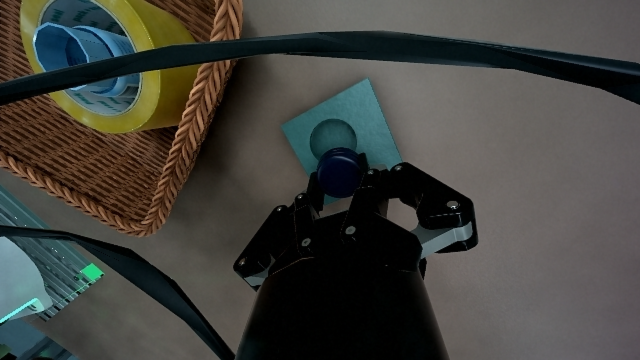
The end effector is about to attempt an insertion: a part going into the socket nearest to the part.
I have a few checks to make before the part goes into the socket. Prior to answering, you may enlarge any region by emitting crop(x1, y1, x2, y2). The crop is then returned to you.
crop(280, 70, 440, 230)
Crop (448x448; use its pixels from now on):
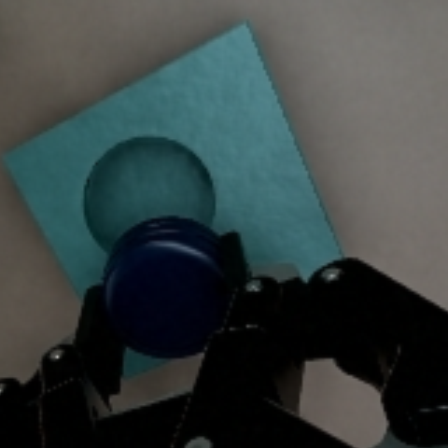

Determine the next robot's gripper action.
Tilt the part's rear end 11.2 degrees up in the image, pivoting on its leading end. Shift the part 8.2 mm left and 22.8 mm up in the image. Then slide it straight in.
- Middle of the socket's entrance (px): (148, 204)
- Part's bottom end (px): (169, 276)

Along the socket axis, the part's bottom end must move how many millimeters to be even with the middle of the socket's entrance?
Hard to tell when looking along the axis: about 3 to 25 mm. A look from the side would help.
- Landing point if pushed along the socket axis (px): (169, 267)
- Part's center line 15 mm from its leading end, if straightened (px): (168, 289)
